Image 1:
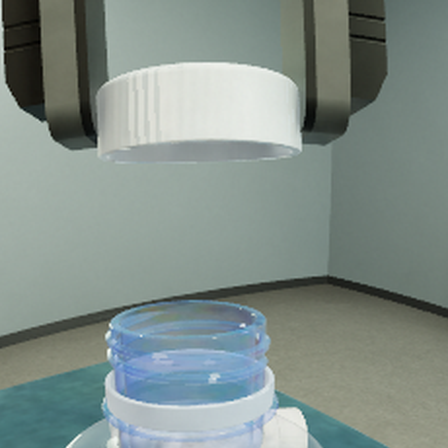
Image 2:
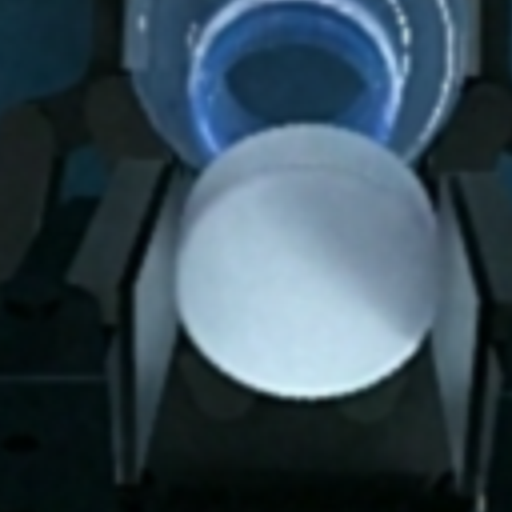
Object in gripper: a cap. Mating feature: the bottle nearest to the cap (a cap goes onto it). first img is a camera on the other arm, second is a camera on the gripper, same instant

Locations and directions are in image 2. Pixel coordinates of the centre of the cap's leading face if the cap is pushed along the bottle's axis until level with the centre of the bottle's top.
(311,143)

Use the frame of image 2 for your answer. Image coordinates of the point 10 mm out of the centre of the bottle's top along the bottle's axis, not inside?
(290,153)

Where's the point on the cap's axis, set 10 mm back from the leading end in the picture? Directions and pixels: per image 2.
(306,279)

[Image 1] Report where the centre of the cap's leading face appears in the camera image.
(199,153)

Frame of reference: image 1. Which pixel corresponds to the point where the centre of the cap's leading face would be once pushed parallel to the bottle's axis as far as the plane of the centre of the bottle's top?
(204,320)

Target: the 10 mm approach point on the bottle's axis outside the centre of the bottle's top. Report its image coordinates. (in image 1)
(185,262)

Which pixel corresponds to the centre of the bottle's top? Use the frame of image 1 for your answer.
(187,316)

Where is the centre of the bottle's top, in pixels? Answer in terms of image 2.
(292,122)

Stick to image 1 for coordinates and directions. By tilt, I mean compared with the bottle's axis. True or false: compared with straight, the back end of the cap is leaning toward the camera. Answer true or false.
false

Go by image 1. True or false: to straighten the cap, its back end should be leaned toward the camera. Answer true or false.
true

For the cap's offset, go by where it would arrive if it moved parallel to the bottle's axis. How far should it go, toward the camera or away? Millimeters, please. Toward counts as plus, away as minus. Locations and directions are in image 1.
-3 mm

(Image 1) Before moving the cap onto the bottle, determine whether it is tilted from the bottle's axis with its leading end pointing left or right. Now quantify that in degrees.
Right, 1°

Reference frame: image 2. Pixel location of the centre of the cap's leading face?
(308,243)
